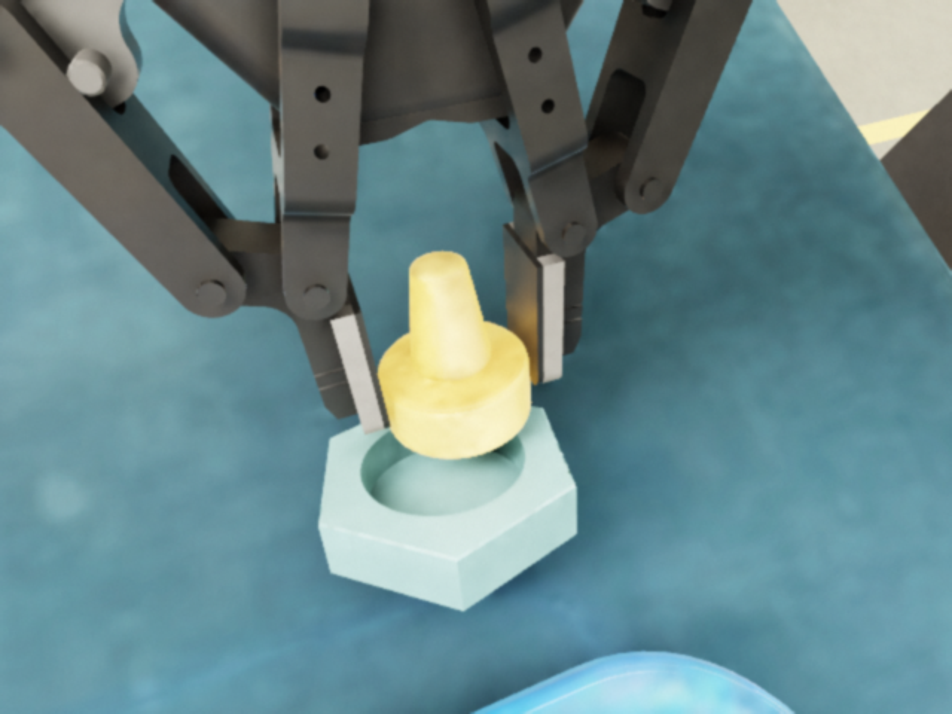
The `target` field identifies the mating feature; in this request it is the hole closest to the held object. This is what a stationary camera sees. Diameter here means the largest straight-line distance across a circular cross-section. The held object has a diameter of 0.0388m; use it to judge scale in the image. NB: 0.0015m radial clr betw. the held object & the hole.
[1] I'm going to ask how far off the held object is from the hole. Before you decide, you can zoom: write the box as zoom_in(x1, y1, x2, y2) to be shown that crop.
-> zoom_in(260, 190, 670, 600)
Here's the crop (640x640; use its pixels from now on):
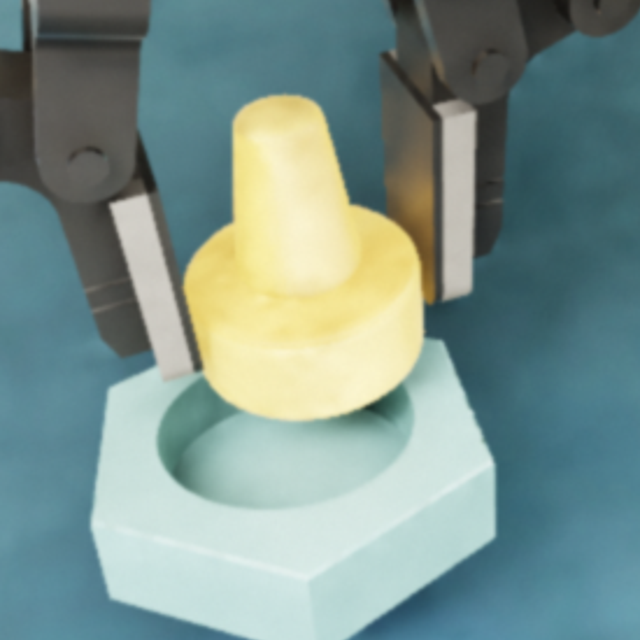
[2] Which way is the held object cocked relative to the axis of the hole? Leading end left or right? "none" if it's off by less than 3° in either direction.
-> none
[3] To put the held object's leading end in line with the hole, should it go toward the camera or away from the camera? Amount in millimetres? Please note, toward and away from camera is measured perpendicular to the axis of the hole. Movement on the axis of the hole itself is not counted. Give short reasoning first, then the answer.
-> Leading end at [311, 342], hole at [285, 420]
Gap along the axis ≈ 5.3 mm
Pushed straight in, it lands at [314, 367]
Its miss has a component of 48.2 px away from the camera
Scale that way ≈ 3.45 px/mm
Offset = 48.2 / 3.45 = 14.0 mm
Final answer: toward, 14.0 mm
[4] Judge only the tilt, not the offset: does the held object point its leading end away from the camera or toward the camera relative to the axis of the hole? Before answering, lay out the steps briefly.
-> If it were straight, the held object would be seen about 58° from end-on
It's seen about 48° from end-on
Its rear end leans 58 - 48 = 10° toward the camera, so its leading end points away from the camera
Final answer: away
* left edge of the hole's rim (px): [156, 436]
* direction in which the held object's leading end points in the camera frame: [0.10, 0.79, 0.60]
